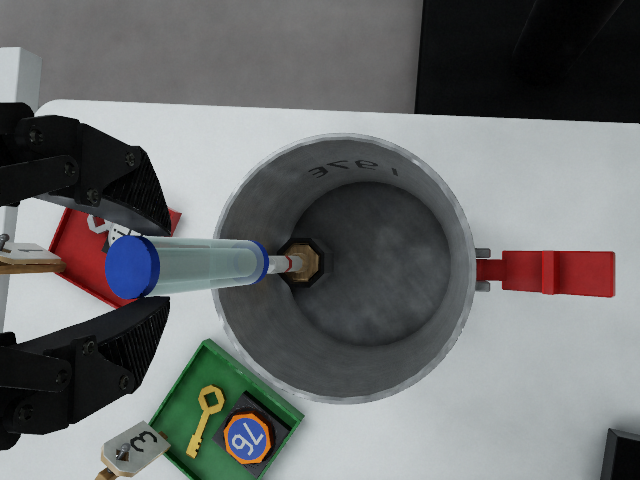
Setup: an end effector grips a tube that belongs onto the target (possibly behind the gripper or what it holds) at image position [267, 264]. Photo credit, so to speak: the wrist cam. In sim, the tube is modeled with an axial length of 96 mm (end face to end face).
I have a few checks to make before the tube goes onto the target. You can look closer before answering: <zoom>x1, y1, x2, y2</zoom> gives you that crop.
<zoom>200, 220, 300, 320</zoom>
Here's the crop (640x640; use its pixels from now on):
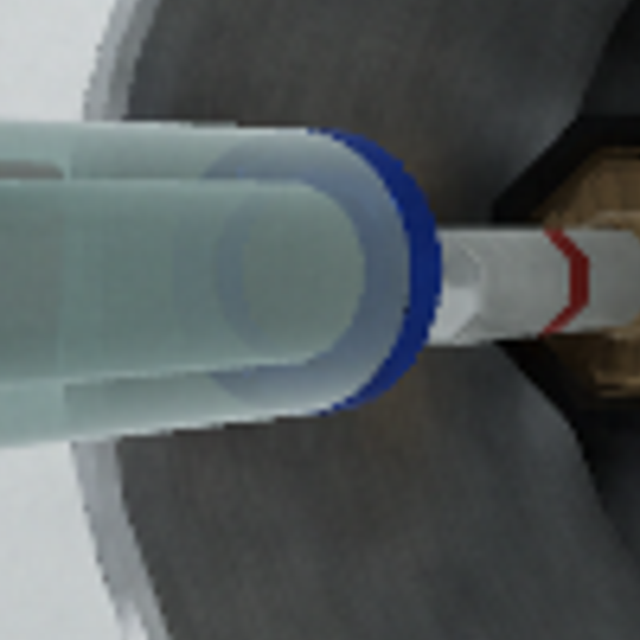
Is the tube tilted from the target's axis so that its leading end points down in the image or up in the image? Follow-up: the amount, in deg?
0°
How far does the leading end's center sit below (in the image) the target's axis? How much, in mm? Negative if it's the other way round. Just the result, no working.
-2.1
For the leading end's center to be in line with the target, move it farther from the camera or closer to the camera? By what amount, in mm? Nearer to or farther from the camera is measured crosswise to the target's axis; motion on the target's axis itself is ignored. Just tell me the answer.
closer, 5.9 mm
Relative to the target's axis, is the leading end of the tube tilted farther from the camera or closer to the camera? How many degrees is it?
closer, 11°
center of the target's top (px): (428, 286)
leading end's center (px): (322, 270)
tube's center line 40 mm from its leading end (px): (63, 280)
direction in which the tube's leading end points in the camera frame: [0.41, 0.02, 0.91]
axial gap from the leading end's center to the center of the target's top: 14.2 mm
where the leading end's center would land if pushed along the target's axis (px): (374, 268)
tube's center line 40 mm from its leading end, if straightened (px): (143, 276)
